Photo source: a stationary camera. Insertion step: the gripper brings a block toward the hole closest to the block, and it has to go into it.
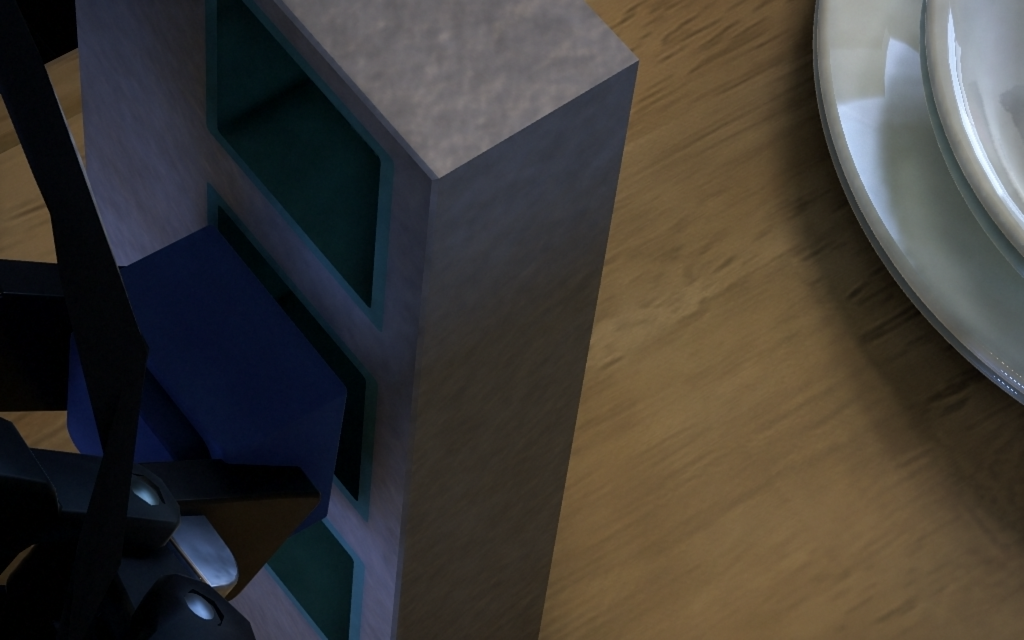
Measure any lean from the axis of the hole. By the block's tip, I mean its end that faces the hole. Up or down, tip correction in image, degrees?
Up 3.0°

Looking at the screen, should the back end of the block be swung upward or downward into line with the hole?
downward

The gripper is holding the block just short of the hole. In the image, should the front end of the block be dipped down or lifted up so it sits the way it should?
up

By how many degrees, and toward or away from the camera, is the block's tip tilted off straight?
3.8 degrees, away from the camera.

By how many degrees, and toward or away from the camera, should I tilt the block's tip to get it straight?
3.8 degrees, toward the camera.

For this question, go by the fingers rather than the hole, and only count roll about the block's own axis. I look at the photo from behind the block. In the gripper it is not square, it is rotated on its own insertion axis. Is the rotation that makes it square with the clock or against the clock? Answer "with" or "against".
with

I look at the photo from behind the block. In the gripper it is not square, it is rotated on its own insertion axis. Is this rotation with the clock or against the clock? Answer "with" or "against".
against

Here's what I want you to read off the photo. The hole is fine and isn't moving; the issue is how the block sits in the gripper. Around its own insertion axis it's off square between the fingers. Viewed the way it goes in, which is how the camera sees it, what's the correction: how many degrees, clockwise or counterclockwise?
2.5 degrees clockwise

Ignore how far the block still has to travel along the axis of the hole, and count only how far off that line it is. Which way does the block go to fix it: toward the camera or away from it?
Toward the camera, 1.5 mm.
